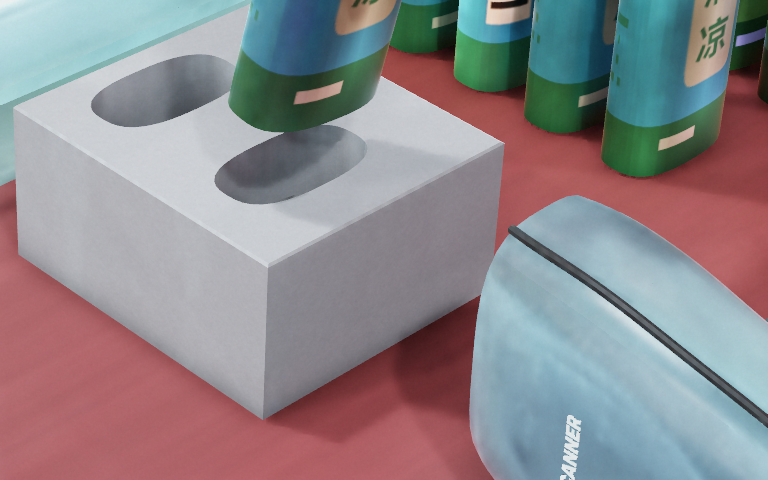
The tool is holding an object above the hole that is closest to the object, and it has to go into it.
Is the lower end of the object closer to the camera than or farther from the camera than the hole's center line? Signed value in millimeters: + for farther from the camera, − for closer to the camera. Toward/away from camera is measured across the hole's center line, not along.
-2
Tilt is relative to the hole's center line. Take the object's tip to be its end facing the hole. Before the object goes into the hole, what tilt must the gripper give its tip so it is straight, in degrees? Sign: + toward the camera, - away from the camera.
+3°
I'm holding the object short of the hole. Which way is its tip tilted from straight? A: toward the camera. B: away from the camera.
B
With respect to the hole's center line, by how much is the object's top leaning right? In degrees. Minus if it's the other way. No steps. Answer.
10
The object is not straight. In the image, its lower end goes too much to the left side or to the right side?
left
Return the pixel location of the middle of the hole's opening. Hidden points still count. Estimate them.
(291, 163)
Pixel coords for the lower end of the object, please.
(303, 94)
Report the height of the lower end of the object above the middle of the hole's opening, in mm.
20
